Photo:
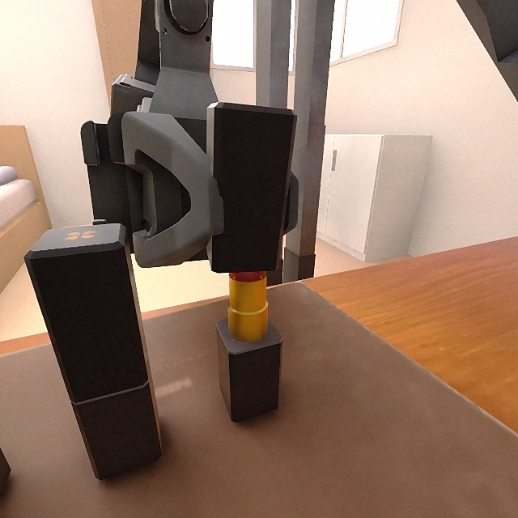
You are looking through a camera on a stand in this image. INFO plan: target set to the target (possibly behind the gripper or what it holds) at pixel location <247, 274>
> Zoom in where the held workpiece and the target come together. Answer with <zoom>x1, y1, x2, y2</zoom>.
<zoom>140, 100, 380, 340</zoom>
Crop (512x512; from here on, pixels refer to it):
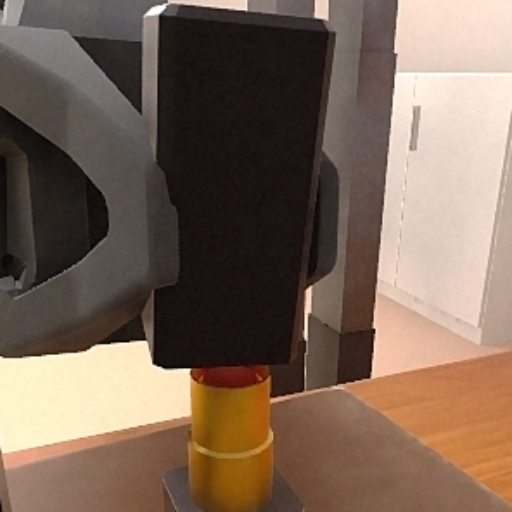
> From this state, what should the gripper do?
Tilt the held workpiece's back end 4° to the left and 3° further from the camera, pivoting on its leading end. Shift the held workpiece 2.4 mm to the right and 3.8 mm further from the camera. Then slide it straight on.
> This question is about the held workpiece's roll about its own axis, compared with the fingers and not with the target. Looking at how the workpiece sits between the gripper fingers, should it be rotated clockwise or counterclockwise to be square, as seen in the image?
Counterclockwise
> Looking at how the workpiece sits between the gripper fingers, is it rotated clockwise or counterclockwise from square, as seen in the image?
Clockwise
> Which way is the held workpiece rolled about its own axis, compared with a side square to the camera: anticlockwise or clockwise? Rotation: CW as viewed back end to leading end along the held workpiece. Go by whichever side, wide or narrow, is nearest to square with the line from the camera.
Anticlockwise
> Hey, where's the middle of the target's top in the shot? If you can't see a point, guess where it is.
(230, 371)
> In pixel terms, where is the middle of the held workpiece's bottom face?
(214, 335)
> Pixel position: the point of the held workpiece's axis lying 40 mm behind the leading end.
(232, 47)
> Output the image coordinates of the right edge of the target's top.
(270, 370)
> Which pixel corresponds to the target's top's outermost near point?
(230, 390)
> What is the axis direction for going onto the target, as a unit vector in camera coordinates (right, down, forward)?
[-0.01, 0.92, 0.39]
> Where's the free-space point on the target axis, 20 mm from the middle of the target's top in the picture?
(229, 251)
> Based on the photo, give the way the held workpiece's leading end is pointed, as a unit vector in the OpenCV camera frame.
[-0.08, 0.90, 0.42]
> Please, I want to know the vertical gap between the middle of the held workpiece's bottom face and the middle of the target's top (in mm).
8.0 mm
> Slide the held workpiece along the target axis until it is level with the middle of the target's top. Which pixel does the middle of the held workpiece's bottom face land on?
(215, 382)
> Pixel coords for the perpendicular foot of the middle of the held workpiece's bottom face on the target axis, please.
(229, 325)
